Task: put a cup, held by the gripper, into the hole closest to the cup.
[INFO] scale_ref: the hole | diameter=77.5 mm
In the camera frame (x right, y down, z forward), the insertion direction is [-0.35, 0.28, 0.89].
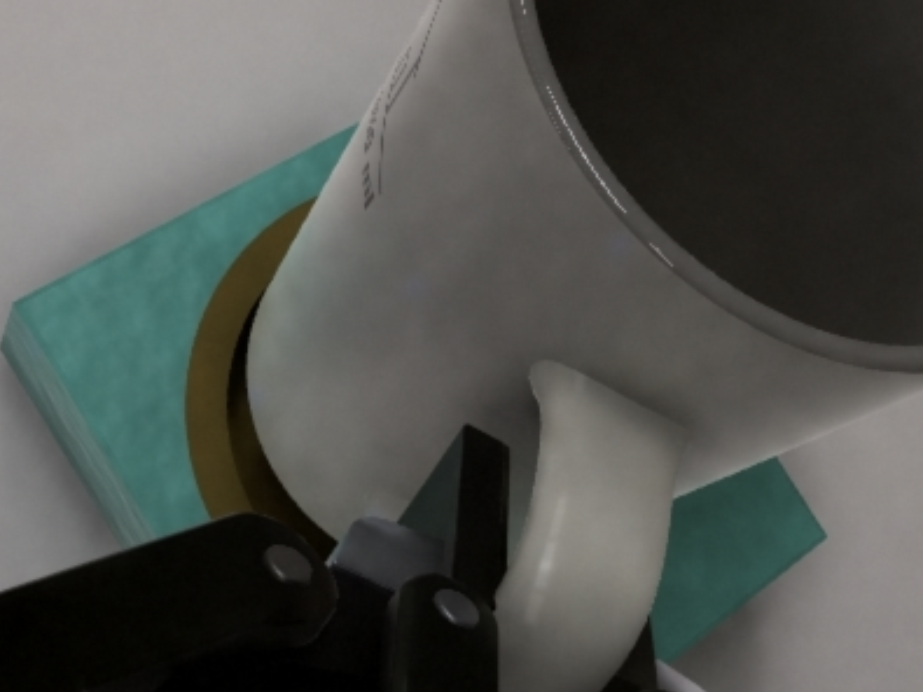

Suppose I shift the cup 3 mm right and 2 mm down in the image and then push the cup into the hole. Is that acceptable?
No. Swing the cup's tail end 4° left and 8° down in the image, pivoting on its leading end. Then make that move, and slide it straight in.
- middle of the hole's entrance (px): (432, 410)
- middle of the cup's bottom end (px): (430, 389)
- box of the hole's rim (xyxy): [227, 213, 618, 620]
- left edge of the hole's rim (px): (226, 394)
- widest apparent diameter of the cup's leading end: 382 px
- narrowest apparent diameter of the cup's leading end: 333 px
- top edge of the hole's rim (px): (434, 214)
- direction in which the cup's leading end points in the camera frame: [-0.41, 0.40, 0.82]
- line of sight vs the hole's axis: 21°
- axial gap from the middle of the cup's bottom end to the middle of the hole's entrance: 8 mm
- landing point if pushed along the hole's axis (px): (417, 397)
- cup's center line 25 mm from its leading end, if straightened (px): (476, 358)
